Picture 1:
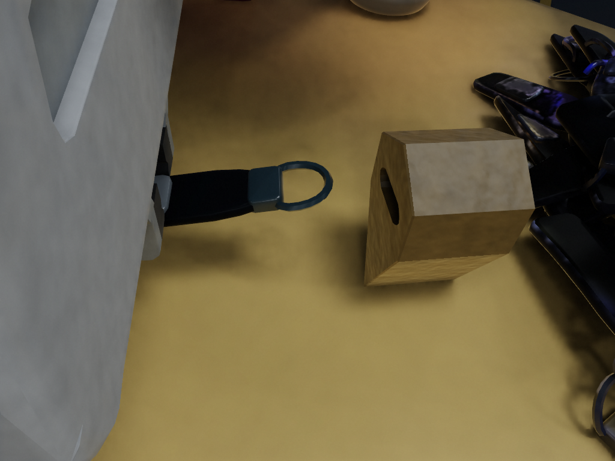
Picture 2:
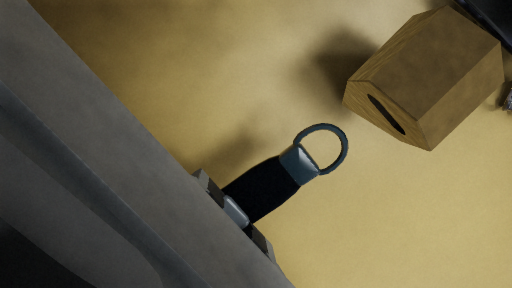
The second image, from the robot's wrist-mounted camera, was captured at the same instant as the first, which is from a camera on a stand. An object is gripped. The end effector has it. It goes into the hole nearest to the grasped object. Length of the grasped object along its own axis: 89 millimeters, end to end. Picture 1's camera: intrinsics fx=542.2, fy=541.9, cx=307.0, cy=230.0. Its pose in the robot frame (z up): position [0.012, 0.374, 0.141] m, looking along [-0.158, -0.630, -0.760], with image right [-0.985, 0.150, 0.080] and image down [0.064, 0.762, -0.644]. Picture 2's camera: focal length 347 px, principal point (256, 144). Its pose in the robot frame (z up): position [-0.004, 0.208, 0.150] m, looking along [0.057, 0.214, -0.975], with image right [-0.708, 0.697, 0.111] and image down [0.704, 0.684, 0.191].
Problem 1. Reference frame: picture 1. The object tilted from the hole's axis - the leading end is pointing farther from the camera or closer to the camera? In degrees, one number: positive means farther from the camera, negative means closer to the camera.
-13
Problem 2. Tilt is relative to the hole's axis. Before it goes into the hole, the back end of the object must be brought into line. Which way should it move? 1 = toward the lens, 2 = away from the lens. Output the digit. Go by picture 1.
1
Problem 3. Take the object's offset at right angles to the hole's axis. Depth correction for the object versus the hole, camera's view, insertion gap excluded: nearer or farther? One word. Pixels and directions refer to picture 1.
nearer
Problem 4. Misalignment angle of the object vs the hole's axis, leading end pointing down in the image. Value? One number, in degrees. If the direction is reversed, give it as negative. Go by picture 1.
-4
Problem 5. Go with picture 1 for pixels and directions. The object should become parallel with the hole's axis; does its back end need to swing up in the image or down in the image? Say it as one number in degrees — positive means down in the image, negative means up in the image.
-4
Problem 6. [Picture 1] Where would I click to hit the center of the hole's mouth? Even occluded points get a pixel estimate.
(389, 195)
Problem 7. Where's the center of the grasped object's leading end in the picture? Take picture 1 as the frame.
(333, 180)
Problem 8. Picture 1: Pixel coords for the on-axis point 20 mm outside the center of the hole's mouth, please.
(325, 199)
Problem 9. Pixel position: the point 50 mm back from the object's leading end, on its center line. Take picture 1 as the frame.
(176, 199)
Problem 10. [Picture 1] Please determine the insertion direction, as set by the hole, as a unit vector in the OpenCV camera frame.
[0.99, -0.06, 0.16]
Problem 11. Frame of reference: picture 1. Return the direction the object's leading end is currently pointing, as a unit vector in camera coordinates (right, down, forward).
[0.99, -0.11, -0.07]
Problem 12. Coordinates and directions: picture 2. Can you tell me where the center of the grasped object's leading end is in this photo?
(344, 132)
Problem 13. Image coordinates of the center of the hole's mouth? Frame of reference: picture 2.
(386, 114)
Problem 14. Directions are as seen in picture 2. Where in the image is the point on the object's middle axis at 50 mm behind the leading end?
(242, 202)
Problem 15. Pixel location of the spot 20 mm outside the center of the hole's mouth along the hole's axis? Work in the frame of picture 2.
(348, 151)
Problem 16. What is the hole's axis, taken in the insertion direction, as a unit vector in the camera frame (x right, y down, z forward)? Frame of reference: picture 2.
[0.71, -0.70, -0.06]
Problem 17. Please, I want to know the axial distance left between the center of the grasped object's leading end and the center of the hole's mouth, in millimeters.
16.5 mm
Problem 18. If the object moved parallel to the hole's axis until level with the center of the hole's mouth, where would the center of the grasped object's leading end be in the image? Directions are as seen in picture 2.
(375, 102)
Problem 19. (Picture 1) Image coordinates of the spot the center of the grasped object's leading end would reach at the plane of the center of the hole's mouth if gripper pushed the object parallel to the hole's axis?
(384, 178)
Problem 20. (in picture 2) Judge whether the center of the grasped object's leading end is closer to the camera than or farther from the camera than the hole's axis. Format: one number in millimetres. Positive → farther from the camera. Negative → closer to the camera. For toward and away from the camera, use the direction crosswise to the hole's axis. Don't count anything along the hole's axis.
-3.2
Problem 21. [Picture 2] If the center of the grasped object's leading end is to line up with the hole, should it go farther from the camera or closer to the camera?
Farther
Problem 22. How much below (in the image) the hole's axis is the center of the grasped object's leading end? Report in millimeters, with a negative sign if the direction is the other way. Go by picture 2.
-6.2
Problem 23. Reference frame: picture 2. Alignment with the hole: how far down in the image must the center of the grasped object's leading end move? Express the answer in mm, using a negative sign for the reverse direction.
+6.2
